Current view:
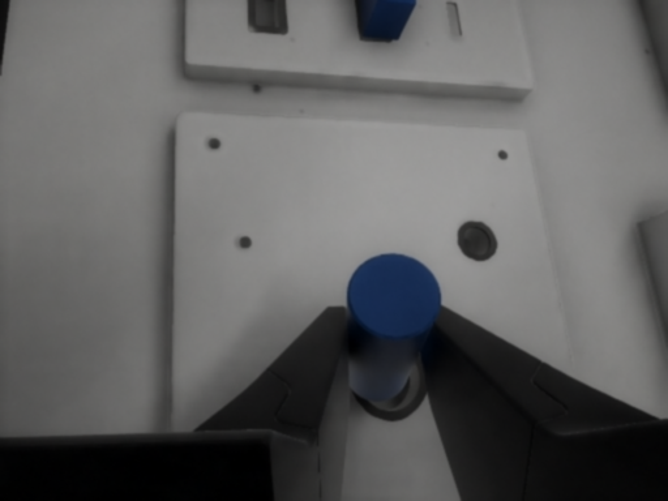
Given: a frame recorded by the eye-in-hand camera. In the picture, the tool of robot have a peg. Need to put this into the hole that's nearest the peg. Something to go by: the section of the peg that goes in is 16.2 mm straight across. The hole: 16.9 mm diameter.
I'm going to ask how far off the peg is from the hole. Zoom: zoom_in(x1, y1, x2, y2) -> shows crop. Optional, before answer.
zoom_in(300, 230, 570, 500)
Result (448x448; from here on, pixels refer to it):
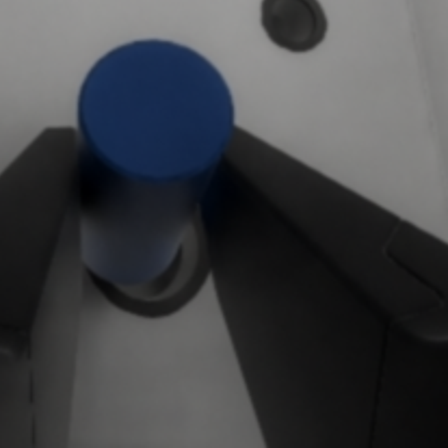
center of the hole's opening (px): [149, 245]
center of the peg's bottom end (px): [126, 232]
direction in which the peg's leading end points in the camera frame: [0.01, 0.47, 0.88]
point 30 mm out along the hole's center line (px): [223, 230]
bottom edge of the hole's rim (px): [161, 300]
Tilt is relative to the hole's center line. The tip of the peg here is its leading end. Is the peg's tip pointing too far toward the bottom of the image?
Yes
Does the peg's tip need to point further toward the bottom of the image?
No
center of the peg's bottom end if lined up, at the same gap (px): [157, 243]
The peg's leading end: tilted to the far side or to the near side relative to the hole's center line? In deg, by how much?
far side, 11°
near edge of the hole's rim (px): [98, 256]
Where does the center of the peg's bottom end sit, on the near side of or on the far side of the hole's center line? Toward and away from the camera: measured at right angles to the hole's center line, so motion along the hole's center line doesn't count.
near side
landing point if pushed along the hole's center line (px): [118, 234]
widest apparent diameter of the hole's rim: 111 px
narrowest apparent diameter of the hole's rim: 100 px
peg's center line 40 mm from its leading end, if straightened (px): [231, 206]
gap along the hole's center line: 4 mm
